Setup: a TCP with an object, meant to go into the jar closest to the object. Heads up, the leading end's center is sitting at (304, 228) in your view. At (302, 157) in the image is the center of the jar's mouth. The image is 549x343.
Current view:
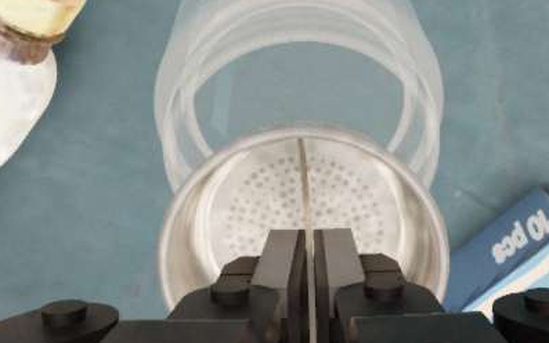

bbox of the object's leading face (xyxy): [195, 124, 413, 326]
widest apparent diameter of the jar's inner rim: 253 px
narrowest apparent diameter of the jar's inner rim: 213 px
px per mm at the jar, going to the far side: 4.0
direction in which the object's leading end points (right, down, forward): [0.00, -0.22, 0.98]
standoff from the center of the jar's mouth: 15.3 mm
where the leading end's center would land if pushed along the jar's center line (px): (302, 183)
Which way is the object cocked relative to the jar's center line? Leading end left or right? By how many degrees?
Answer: right, 2.4°
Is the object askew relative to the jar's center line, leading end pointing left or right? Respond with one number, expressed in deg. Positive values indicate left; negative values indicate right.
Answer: -2.4
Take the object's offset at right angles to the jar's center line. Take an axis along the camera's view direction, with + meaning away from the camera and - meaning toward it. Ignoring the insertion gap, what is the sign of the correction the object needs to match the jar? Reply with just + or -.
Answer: -
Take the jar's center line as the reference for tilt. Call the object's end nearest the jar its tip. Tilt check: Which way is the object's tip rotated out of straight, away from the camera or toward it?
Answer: The tip is rotated 12.9° away from the camera.
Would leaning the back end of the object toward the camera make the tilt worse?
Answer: Yes
